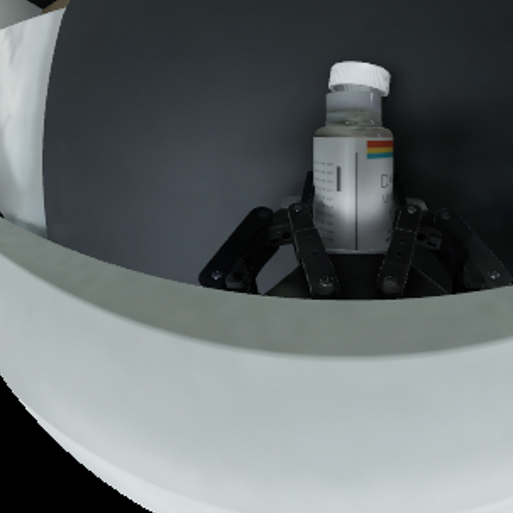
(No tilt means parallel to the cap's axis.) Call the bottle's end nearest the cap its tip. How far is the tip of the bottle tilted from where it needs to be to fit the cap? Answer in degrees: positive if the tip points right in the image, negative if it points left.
-7°
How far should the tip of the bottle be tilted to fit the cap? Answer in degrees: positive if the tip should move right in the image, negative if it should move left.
+7°
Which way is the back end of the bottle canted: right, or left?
It's canted right.
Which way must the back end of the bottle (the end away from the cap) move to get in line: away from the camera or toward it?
Toward it
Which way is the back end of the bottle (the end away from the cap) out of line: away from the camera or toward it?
Away from the camera
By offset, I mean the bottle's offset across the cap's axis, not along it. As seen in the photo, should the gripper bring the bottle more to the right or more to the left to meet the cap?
It should bring it more to the right.
